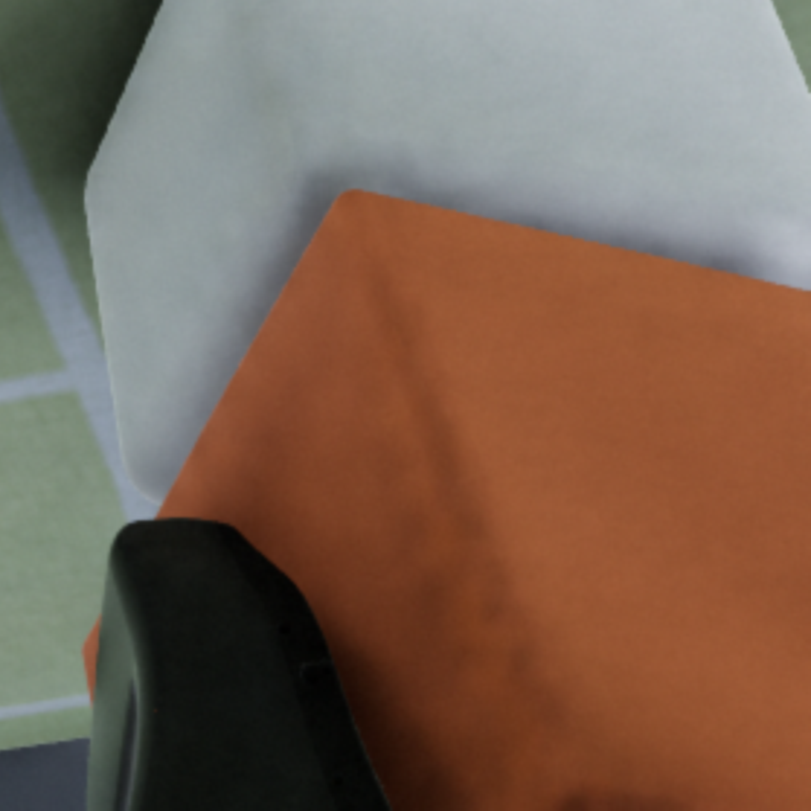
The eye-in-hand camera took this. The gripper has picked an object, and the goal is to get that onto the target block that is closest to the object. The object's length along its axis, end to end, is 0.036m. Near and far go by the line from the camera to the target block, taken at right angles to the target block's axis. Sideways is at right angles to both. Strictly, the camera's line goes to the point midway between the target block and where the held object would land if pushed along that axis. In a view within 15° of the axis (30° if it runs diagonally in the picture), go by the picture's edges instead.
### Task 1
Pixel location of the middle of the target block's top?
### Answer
[481, 399]

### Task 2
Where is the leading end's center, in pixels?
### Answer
[499, 490]

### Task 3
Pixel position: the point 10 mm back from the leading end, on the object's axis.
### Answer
[554, 636]

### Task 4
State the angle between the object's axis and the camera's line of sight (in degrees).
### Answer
49

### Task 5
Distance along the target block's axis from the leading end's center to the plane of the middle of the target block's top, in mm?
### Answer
9 mm

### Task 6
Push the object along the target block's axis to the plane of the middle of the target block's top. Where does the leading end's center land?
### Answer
[463, 353]

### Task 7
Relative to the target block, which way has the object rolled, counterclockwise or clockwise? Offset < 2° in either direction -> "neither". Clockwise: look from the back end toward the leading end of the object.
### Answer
clockwise

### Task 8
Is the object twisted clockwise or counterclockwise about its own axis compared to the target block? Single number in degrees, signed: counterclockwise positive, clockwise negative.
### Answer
-6

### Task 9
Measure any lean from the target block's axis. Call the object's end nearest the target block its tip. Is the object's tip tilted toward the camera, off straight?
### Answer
No.

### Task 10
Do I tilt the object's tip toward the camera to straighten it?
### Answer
Yes.

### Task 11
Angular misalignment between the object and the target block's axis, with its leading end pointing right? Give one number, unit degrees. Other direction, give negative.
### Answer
-5

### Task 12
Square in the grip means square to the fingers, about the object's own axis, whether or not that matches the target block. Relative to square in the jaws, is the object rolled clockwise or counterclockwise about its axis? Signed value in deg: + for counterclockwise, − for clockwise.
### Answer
-16

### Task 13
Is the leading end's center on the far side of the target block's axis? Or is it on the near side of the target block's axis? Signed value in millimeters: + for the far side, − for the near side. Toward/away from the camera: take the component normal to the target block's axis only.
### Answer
-5

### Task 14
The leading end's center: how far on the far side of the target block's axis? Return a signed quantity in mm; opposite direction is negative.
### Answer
-5
